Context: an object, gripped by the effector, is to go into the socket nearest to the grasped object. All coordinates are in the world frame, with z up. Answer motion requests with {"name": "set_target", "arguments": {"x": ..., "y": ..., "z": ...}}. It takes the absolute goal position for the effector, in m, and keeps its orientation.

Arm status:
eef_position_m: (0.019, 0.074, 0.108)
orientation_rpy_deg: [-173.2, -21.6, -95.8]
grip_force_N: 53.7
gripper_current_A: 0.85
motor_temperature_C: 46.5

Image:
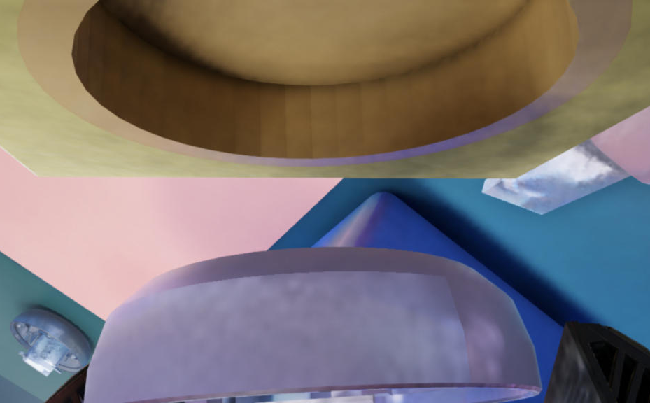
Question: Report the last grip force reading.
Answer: 53.7 N

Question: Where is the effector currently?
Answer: (0.019, 0.074, 0.108)
